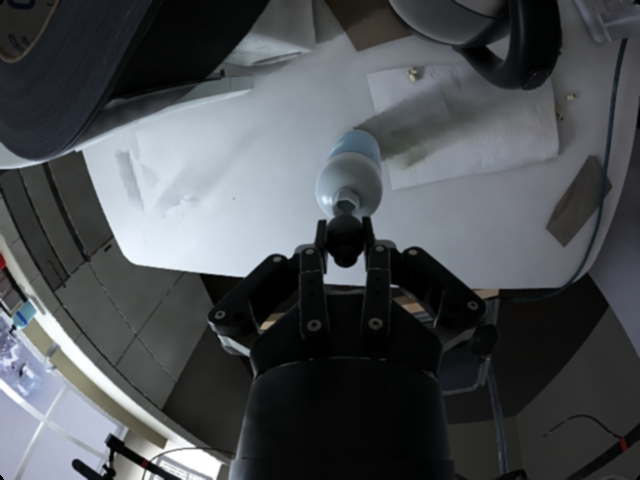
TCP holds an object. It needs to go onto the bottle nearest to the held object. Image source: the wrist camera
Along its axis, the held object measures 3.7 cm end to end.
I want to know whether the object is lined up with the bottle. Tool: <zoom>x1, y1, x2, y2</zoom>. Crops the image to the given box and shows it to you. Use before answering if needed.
<zoom>270, 190, 380, 300</zoom>
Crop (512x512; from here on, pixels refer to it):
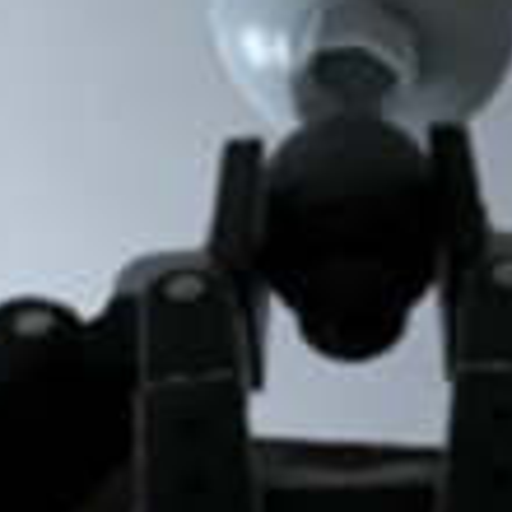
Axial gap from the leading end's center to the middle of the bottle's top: 23.1 mm
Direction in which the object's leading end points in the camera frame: [0.06, -0.56, 0.83]
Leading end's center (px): (349, 185)
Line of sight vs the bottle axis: 28°
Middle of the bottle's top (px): (348, 94)
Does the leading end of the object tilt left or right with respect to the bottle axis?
Left
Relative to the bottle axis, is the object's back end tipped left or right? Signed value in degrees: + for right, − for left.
+6
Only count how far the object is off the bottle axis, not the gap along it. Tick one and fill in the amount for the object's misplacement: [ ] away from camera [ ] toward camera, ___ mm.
Away from camera, 4.1 mm
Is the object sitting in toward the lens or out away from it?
out
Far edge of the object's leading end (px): (334, 254)
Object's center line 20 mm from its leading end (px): (350, 257)
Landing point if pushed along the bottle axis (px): (361, 117)
